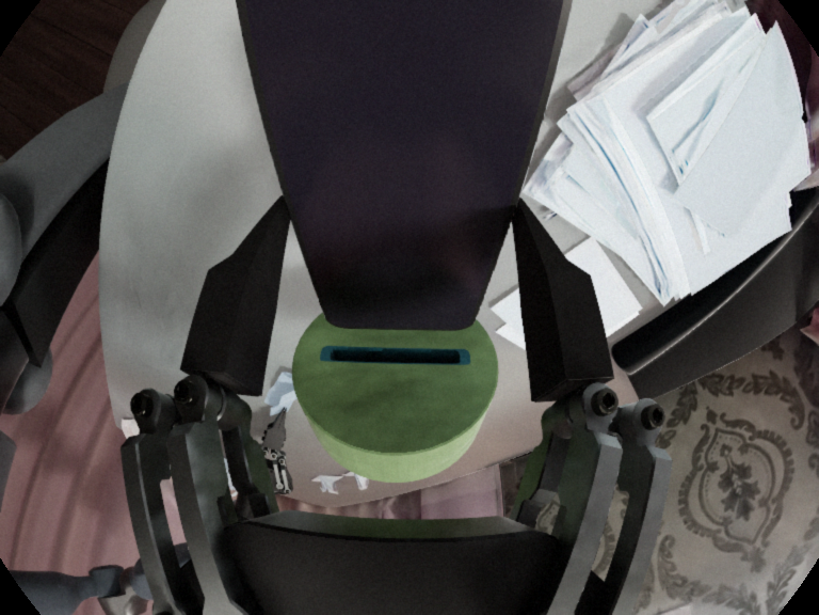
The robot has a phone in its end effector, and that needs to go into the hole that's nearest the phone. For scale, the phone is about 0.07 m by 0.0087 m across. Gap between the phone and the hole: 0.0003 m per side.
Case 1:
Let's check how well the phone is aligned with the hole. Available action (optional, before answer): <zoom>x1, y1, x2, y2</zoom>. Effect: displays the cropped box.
<zoom>170, 0, 650, 480</zoom>
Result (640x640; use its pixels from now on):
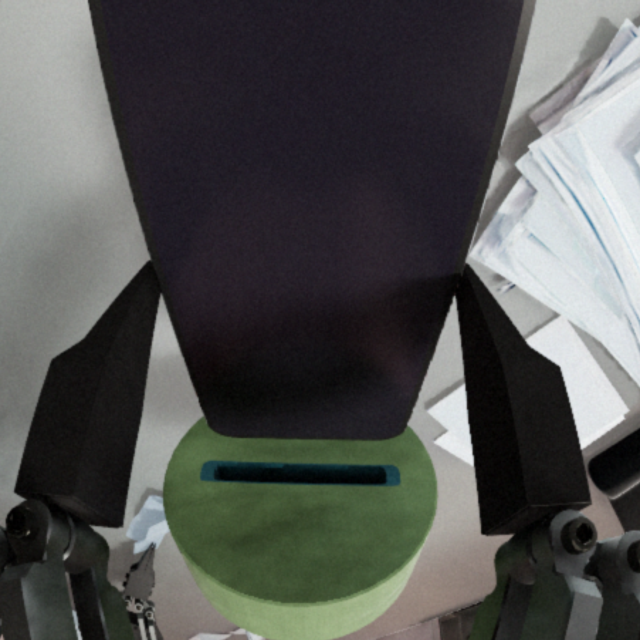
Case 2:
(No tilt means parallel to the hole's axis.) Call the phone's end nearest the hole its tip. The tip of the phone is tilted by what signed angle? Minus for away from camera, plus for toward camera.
-14°
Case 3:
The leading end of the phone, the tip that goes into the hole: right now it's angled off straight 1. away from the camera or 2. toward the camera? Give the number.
1
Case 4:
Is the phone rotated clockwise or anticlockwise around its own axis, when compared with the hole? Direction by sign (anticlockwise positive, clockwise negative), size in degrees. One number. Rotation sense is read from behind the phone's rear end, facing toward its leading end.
0
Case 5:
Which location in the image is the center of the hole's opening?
[299, 473]
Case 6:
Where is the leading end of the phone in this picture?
[306, 431]
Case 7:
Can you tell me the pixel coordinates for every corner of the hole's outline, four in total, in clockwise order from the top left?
[216, 462], [385, 466], [387, 484], [212, 479]
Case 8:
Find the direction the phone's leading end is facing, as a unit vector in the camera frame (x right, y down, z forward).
[-0.02, 0.53, 0.85]
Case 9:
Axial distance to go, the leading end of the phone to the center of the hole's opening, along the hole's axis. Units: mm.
25.2 mm
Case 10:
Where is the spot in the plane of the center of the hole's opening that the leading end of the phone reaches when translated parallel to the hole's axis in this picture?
[307, 473]
